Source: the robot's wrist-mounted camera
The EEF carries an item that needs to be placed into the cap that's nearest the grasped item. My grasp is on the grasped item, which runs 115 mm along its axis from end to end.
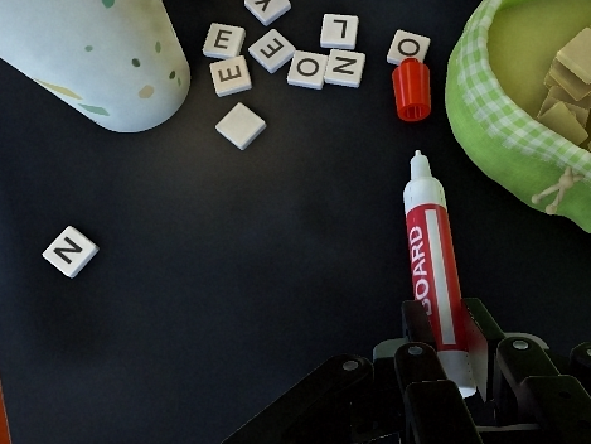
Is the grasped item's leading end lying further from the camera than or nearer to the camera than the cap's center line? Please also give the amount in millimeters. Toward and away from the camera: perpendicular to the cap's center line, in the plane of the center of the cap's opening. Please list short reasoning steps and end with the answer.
Leading end at (417, 151), cap at (414, 112)
Gap along the axis ≈ 22.7 mm
Pushed straight in, it lands at (413, 108)
Its miss has a component of 4.1 px nearer to the camera
Scale that way ≈ 1.15 px/mm
Offset = 4.1 / 1.15 = 3.6 mm
Answer: 3.6 mm nearer
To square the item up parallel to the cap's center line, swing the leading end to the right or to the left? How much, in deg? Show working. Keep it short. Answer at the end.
Leading end at (417, 151)
50 mm back along its center line: (429, 239)
If it were straight, that would be at (427, 252)
The difference has a component of 3.6 px to the right
At about 2.33 px/mm, that's 3.6 / 2.33 = 1.5 mm
Its back end leans asin(1.5 / 50) = 2° that way, so its leading end points to the left
Answer: 2° right
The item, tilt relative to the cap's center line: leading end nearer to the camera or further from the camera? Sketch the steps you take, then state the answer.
If it were straight, the item would be seen about 62° from end-on
It's seen about 46° from end-on
Its back end leans 62 - 46 = 16° nearer to the camera, so its leading end points further from the camera
Answer: further
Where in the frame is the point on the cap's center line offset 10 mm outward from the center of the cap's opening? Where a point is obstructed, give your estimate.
(416, 130)
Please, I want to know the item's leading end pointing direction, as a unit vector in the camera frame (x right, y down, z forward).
[-0.05, -0.87, 0.49]
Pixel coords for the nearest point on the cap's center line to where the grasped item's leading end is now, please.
(418, 154)
